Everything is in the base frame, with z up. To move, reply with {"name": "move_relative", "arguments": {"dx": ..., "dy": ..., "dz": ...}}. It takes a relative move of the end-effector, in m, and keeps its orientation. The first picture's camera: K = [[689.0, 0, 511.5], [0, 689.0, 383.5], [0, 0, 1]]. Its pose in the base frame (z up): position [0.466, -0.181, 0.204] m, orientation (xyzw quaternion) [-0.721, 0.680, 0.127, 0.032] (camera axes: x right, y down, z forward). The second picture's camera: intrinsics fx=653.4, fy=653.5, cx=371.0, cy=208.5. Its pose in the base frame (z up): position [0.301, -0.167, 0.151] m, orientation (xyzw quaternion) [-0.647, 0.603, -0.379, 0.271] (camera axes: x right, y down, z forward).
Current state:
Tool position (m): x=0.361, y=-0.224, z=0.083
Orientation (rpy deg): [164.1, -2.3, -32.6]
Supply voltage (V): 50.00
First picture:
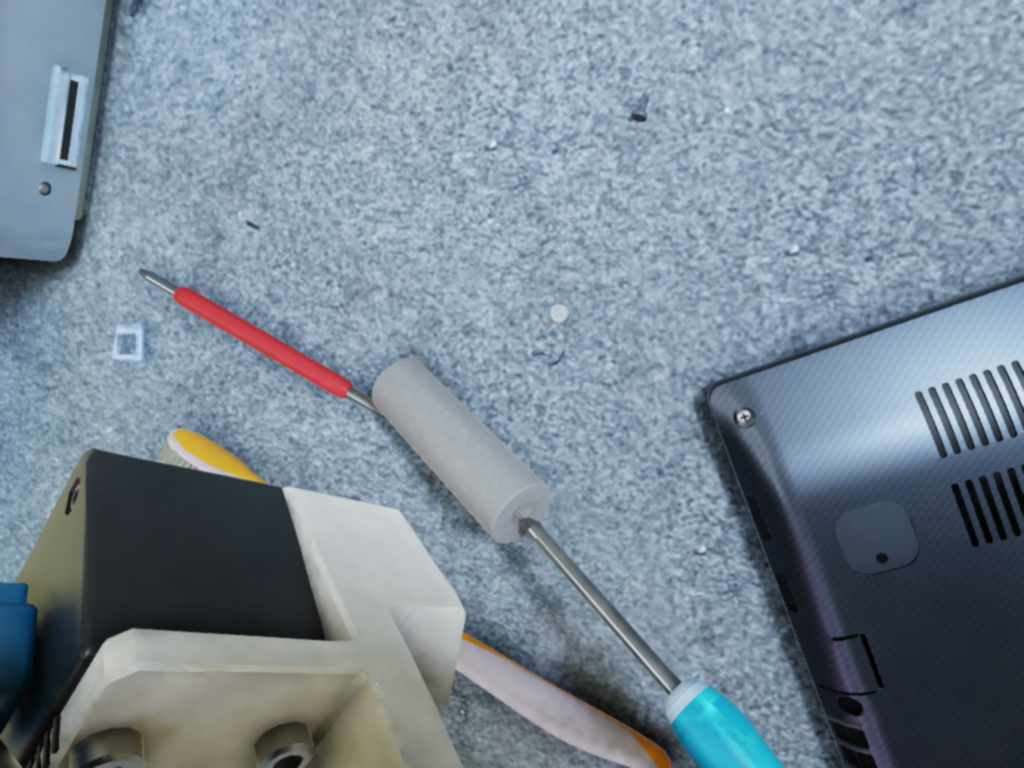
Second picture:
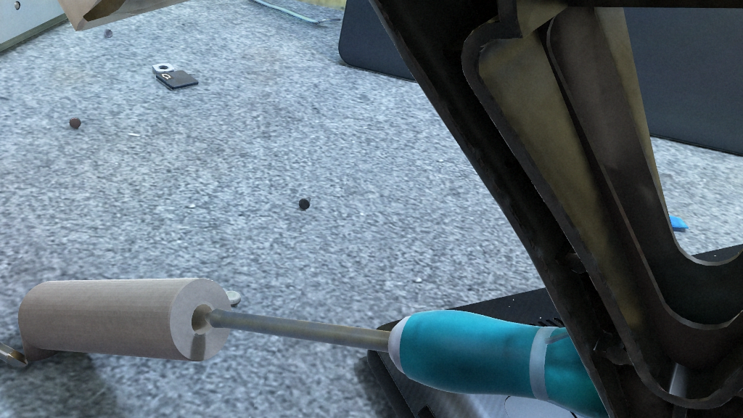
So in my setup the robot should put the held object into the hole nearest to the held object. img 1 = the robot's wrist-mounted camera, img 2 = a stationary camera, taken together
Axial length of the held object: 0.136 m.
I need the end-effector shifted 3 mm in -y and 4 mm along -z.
{"name": "move_relative", "arguments": {"dx": 0.000, "dy": -0.003, "dz": -0.004}}
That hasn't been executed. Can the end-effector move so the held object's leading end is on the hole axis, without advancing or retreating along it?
{"name": "move_relative", "arguments": {"dx": 0.000, "dy": 0.000, "dz": -0.001}}
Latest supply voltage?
50.00 V
